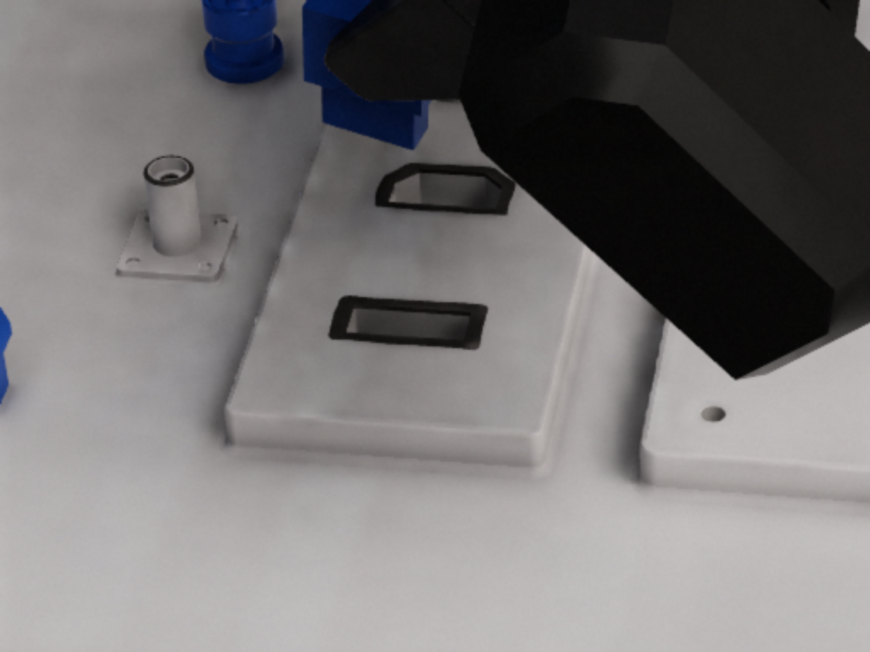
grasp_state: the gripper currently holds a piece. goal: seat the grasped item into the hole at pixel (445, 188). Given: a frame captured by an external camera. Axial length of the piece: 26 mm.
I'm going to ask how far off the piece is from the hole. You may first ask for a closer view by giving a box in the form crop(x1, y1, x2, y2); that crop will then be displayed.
crop(210, 60, 570, 420)
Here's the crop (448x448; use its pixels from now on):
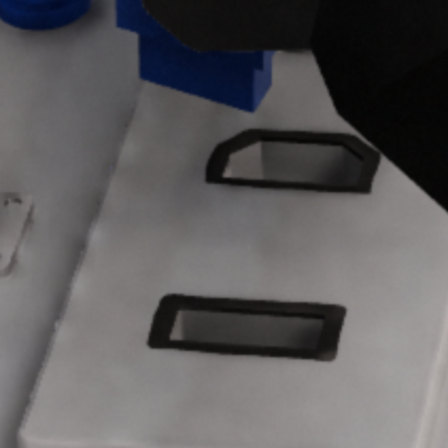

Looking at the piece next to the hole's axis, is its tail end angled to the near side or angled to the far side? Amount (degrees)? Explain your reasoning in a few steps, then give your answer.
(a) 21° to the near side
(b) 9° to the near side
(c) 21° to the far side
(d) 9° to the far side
If it were straight, the piece would be seen about 56° from end-on
It's seen about 47° from end-on
Its tail end leans 56 - 47 = 9° to the near side, so its lower end points to the far side
So: b

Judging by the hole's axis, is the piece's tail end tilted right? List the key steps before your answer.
Lower end at (208, 76)
10 mm back along its center line: (208, 20)
If it were straight, that would be at (203, 14)
The difference has a component of 4.3 px right
At about 7.65 px/mm, that's 4.3 / 7.65 = 0.6 mm
Its tail end leans asin(0.6 / 10) = 3° that way, so its lower end points left
So: Yes

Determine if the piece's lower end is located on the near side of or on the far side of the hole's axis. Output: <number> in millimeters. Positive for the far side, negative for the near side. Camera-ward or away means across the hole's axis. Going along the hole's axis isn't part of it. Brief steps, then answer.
Lower end at (208, 76), hole at (293, 160)
Gap along the axis ≈ 15.0 mm
Pushed straight in, it lands at (215, 168)
Its miss has a component of 2.0 px to the near side
Scale that way ≈ 4.32 px/mm
Offset = 2.0 / 4.32 = 0.5 mm
So: -0.5
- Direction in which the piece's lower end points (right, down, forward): [-0.01, 0.69, 0.72]
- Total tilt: 9°
